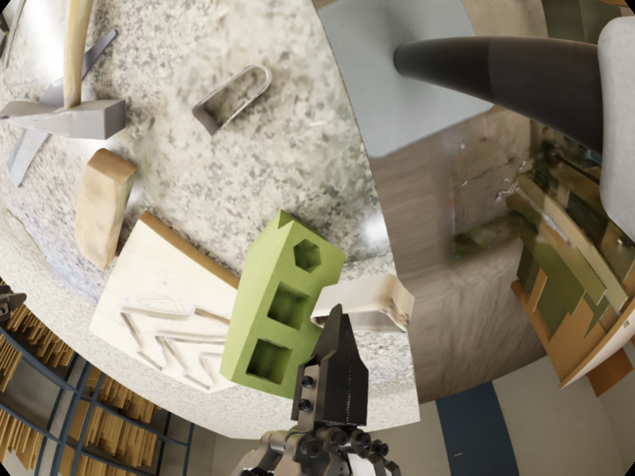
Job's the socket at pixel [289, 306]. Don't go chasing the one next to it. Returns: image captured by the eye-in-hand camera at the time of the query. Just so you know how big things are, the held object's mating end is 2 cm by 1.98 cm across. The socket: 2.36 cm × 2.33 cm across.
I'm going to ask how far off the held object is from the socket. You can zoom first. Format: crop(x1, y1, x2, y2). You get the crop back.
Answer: crop(210, 170, 420, 380)
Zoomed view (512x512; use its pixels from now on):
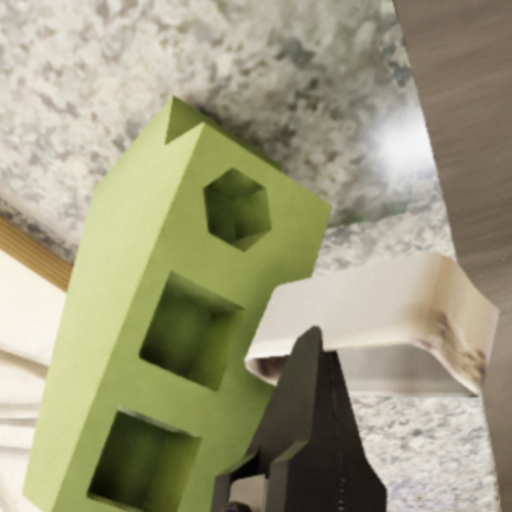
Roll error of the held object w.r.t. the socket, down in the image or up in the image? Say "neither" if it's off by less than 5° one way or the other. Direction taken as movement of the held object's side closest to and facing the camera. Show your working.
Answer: Across its leading end, its midline runs from (253, 375) to (281, 307)
Matched to the socket, that would run from (257, 377) to (278, 304)
So it's rolled about 7° up in the image
Answer: Up
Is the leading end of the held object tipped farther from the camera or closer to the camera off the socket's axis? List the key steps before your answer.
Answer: If it were straight, the held object would be seen about 35° from end-on
It's seen about 42° from end-on
Its tail end leans 42 - 35 = 7° farther from the camera, so its leading end points closer to the camera
Answer: Closer
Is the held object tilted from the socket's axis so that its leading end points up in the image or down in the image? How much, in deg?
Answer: 0°
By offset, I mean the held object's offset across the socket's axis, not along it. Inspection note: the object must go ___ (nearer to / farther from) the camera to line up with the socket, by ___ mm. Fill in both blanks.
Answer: Nearer to, 15.5 mm
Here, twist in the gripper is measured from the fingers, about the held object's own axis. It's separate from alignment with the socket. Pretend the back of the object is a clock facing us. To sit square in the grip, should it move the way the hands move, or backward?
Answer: It should move backward, 7°.
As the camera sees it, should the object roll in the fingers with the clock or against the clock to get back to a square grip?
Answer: against the clock
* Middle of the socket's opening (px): (194, 332)
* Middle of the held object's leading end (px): (267, 340)
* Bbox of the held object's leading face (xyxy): [240, 297, 293, 384]
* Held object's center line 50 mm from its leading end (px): (438, 327)
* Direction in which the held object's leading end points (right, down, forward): [-0.66, 0.23, 0.72]
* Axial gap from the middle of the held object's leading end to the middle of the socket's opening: 9.1 mm
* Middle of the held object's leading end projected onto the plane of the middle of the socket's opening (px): (247, 341)
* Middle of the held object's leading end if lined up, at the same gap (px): (212, 330)
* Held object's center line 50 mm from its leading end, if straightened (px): (419, 328)
